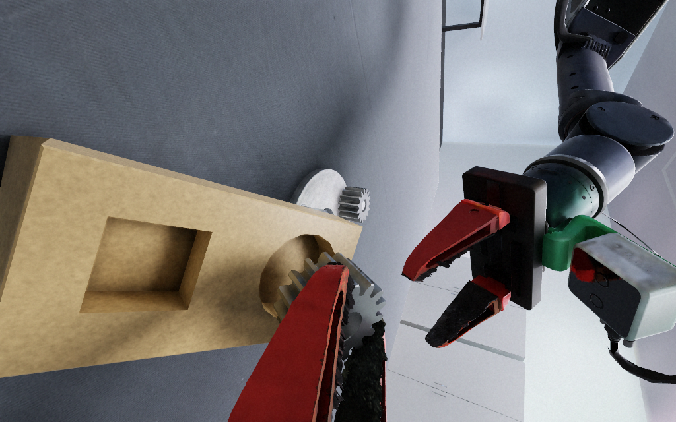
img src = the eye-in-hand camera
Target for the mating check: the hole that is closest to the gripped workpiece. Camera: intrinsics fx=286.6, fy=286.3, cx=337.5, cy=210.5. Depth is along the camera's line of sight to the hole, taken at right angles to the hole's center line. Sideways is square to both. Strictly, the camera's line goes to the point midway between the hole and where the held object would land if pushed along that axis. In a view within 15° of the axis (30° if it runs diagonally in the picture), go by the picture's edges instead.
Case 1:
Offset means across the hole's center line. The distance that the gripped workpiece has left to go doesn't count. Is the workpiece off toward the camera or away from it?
away

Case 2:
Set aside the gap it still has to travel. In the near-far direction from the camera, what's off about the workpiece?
It's too far from the camera.

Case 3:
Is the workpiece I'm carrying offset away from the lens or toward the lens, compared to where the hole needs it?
It's offset away from the lens.

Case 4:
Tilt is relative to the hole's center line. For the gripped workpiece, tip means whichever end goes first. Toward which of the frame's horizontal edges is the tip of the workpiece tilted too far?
Toward the top edge

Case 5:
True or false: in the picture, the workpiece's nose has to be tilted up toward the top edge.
False
